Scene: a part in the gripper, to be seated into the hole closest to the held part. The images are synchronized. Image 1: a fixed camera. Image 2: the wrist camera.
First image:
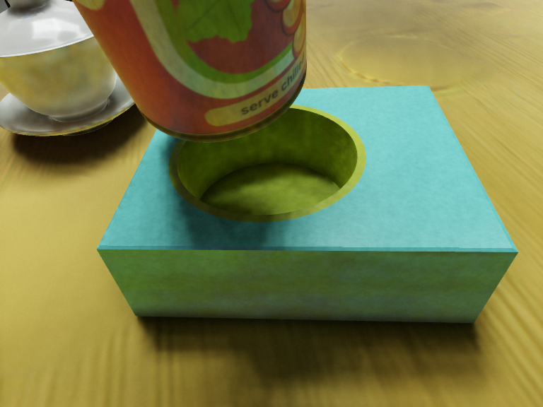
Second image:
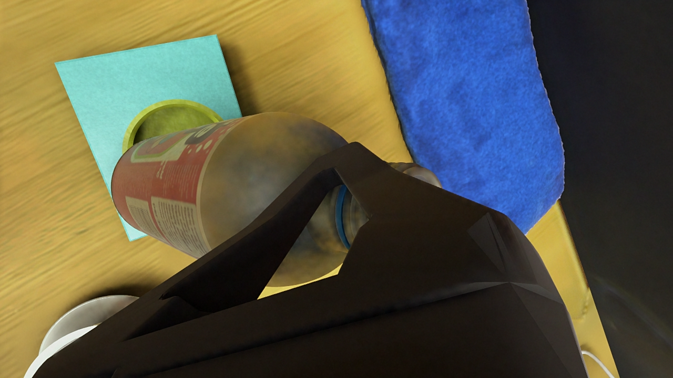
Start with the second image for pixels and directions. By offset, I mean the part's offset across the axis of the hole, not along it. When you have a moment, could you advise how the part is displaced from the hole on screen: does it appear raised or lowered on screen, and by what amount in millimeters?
Lowered, 21 mm

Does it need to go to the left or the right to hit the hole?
right

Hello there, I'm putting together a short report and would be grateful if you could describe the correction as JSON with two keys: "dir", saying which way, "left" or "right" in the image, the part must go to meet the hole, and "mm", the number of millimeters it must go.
{"dir": "right", "mm": 10}

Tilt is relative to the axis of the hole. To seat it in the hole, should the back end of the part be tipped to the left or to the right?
left

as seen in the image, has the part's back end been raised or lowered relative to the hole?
it's been raised.

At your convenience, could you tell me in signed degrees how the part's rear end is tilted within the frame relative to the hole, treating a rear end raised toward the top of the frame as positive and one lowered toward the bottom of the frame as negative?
+3°

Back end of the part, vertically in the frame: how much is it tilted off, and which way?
3°, up
